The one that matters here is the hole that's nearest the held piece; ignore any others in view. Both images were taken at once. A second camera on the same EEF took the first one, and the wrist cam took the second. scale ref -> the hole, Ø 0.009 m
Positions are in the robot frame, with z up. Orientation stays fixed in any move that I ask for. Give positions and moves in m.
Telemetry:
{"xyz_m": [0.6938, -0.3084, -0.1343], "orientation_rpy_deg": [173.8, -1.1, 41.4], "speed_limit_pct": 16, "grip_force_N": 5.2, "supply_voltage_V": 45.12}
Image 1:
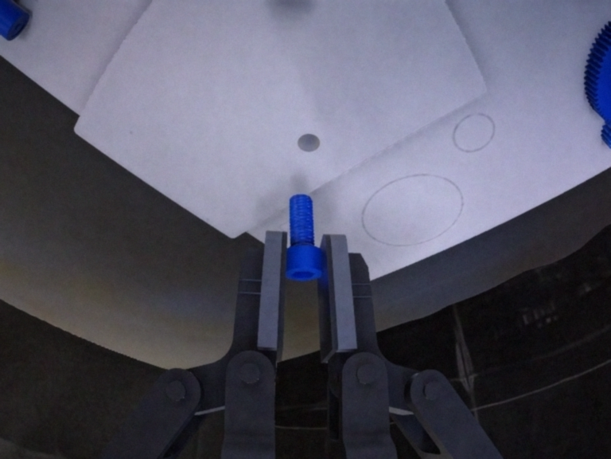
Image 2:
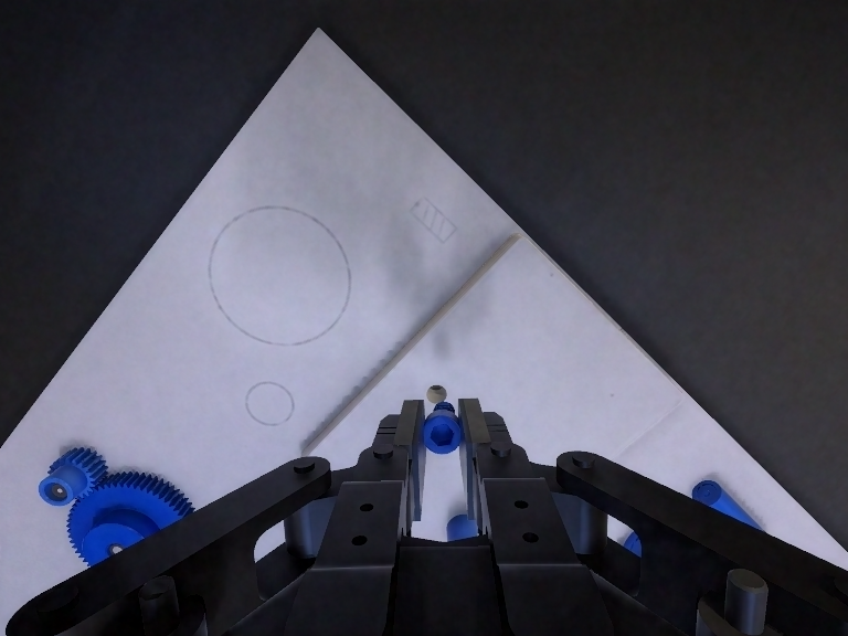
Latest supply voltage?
45.12 V
